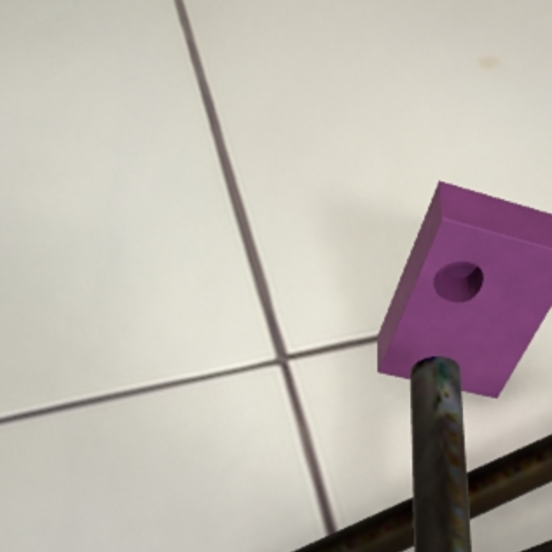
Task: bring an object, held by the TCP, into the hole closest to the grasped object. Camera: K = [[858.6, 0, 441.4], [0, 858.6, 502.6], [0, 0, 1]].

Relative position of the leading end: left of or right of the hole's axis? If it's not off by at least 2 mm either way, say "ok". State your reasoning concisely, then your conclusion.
Leading end at (436, 373), hole at (459, 282)
Gap along the axis ≈ 35.4 mm
Pushed straight in, it lands at (431, 306)
Its miss has a component of 29.3 px left
Scale that way ≈ 2.69 px/mm
Offset = 29.3 / 2.69 = 10.9 mm
So: left
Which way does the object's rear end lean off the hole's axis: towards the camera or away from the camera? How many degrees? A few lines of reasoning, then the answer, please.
If it were straight, the object would be seen about 45° from end-on
It's seen about 48° from end-on
Its rear end leans 48 - 45 = 3° away from the camera, so its leading end points towards the camera
So: away, 3 deg
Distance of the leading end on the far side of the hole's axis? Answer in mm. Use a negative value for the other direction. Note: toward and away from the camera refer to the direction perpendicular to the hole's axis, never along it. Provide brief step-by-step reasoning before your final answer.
Leading end at (436, 373), hole at (459, 282)
Gap along the axis ≈ 35.4 mm
Pushed straight in, it lands at (431, 306)
Its miss has a component of 21.6 px away from the camera
Scale that way ≈ 2.12 px/mm
Offset = 21.6 / 2.12 = 10.2 mm
So: 10.2
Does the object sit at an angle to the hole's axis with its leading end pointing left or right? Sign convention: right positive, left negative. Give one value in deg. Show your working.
Leading end at (436, 373)
50 mm back along its center line: (441, 491)
If it were straight, that would be at (443, 486)
The difference has a component of 2.2 px left
At about 3.14 px/mm, that's 2.2 / 3.14 = 0.7 mm
Its rear end leans asin(0.7 / 50) = 1° that way, so its leading end points right
So: 1
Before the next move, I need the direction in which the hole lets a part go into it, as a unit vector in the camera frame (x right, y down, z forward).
[-0.05, -0.81, 0.59]
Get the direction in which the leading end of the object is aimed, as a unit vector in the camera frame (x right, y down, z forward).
[-0.04, -0.84, 0.55]
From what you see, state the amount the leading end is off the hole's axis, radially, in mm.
14.9 mm
